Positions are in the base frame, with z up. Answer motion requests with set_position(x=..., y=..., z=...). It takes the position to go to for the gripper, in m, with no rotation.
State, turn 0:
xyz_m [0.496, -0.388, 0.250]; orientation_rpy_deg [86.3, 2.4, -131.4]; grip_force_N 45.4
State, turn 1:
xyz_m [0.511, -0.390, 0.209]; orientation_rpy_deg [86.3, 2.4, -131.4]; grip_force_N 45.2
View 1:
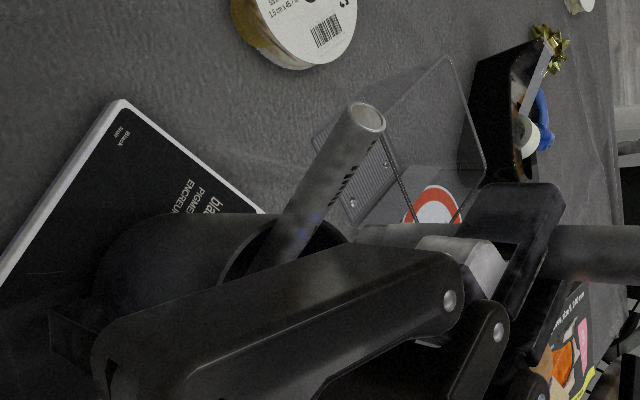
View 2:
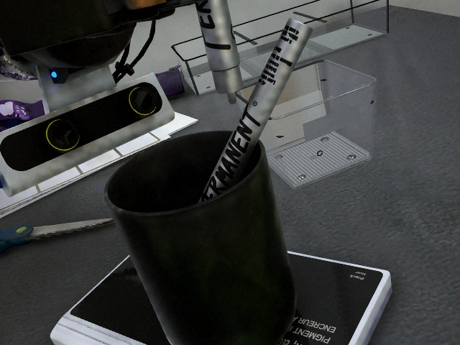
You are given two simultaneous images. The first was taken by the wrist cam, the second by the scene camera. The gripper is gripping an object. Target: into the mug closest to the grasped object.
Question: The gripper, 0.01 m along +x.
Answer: set_position(x=0.521, y=-0.390, z=0.209)
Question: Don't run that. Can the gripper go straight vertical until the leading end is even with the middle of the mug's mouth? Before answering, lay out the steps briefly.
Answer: Now at [0.511, -0.390, 0.209]
Move by [0.000, 0.000, -0.027]
x: 0.511 + 0.000 = 0.511
y: -0.390 + 0.000 = -0.390
z: 0.209 - 0.027 = 0.182
=> set_position(x=0.511, y=-0.390, z=0.182)
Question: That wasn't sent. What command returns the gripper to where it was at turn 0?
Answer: set_position(x=0.496, y=-0.388, z=0.250)
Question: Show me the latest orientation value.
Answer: [86.3, 2.4, -131.4]
